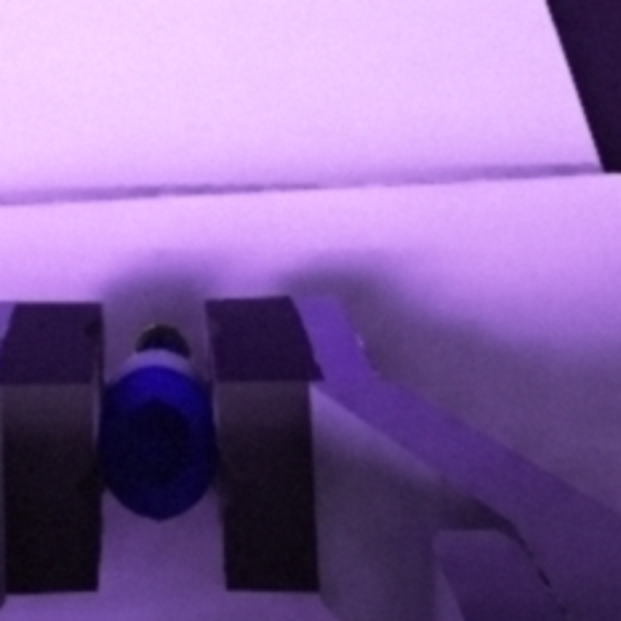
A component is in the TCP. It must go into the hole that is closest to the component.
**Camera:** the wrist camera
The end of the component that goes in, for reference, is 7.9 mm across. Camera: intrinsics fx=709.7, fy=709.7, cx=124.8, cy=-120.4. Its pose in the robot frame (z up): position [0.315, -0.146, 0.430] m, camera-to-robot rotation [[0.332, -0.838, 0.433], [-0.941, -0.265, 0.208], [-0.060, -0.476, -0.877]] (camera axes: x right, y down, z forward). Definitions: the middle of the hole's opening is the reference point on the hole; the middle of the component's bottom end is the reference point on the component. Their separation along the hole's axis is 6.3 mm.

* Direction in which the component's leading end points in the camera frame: [0.07, 0.39, 0.92]
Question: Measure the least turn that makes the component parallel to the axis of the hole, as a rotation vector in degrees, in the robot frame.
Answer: [-2, 5, 0]
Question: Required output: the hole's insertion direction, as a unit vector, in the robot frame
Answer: [0.00, 0.00, -1.00]
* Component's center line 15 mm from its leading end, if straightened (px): (159, 387)
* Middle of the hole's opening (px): (161, 362)
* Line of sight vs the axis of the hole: 6 degrees
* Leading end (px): (161, 370)
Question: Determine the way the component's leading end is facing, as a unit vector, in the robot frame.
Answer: [0.09, 0.03, -1.00]
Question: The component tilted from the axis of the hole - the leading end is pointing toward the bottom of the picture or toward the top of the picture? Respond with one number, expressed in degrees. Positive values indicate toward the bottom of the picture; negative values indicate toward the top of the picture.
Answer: -6
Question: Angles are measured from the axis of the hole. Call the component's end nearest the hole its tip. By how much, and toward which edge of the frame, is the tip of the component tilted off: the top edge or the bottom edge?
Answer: 6° toward the top edge
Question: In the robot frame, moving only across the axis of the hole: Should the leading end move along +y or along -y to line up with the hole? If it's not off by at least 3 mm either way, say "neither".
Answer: neither
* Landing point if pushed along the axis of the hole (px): (162, 364)
